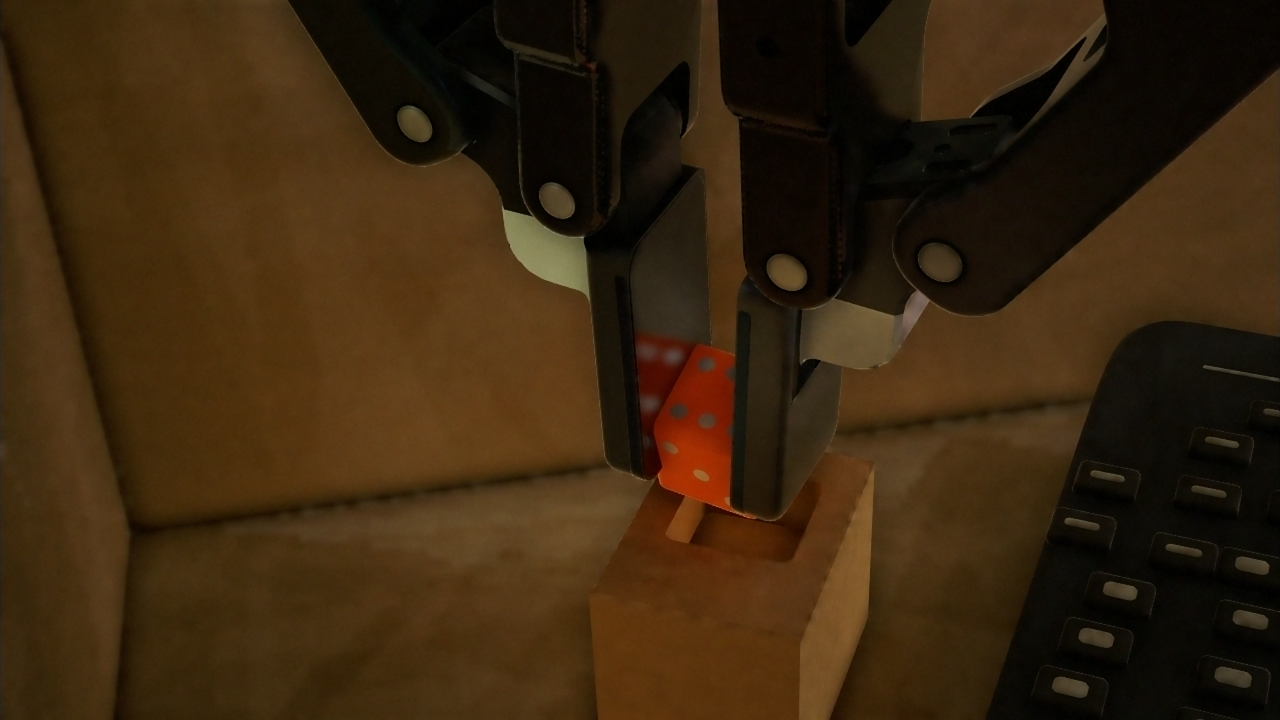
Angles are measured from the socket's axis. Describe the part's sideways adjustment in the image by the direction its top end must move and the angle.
Right, 4°
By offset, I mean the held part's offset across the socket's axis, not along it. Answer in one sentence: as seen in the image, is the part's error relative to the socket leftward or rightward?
Its error is leftward.
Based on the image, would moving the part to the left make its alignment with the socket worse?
Yes
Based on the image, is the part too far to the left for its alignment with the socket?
Yes
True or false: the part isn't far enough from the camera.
False
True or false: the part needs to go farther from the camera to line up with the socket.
False
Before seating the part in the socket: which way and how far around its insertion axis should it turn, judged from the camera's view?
counterclockwise 8°
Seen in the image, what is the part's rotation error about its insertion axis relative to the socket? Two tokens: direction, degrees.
clockwise 8
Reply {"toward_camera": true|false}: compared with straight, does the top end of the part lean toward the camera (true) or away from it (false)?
{"toward_camera": true}
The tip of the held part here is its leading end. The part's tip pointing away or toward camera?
away
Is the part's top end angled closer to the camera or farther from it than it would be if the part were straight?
It's angled closer to the camera.
